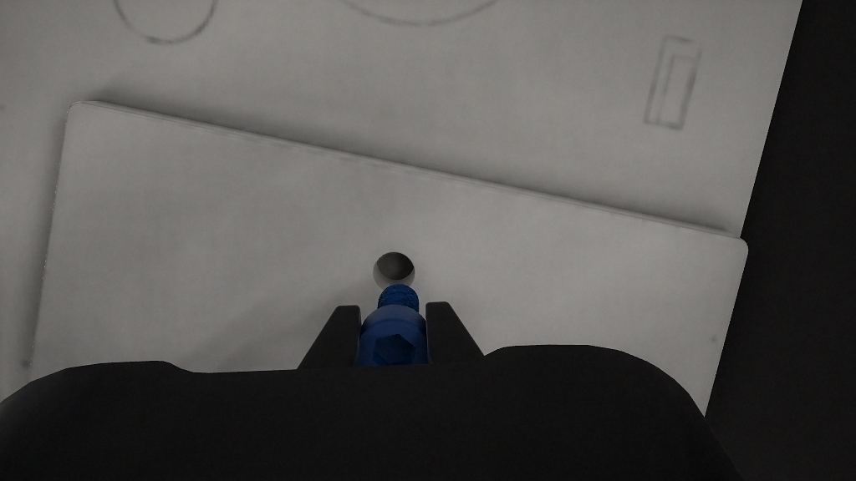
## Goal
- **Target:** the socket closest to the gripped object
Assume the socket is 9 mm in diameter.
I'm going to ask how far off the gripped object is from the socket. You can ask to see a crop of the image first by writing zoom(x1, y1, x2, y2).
zoom(340, 220, 480, 360)
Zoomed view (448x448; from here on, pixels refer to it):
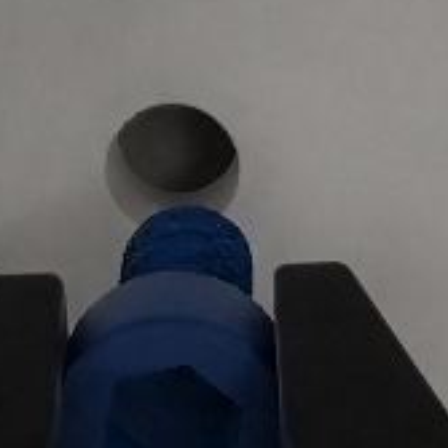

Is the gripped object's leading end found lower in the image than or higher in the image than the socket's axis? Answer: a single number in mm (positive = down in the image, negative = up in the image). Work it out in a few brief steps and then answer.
Leading end at (188, 264), socket at (172, 169)
Gap along the axis ≈ 18.1 mm
Pushed straight in, it lands at (195, 206)
Its miss has a component of 36.6 px down in the image
Scale that way ≈ 14.24 px/mm
Offset = 36.6 / 14.24 = 2.6 mm
Answer: 2.6

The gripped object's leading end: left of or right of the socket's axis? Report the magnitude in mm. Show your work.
Leading end at (188, 264), socket at (172, 169)
Gap along the axis ≈ 18.1 mm
Pushed straight in, it lands at (195, 206)
Its miss has a component of 23.0 px right
Scale that way ≈ 14.6 px/mm
Offset = 23.0 / 14.6 = 1.6 mm
Answer: right, 1.6 mm

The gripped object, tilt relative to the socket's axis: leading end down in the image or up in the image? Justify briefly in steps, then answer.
Leading end at (188, 264)
20 mm back along its center line: (175, 373)
If it were straight, that would be at (178, 343)
The difference has a component of 30.1 px down in the image
At about 17.24 px/mm, that's 30.1 / 17.24 = 1.7 mm
Its tail end leans asin(1.7 / 20) = 5° that way, so its leading end points up in the image
Answer: up

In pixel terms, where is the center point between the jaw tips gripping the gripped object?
(150, 336)

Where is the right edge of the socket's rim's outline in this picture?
(238, 169)

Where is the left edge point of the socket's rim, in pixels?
(106, 169)

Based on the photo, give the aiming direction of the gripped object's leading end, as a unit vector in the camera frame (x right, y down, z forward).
[0.00, -0.24, 0.97]

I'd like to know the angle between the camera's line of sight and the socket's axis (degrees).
11 degrees
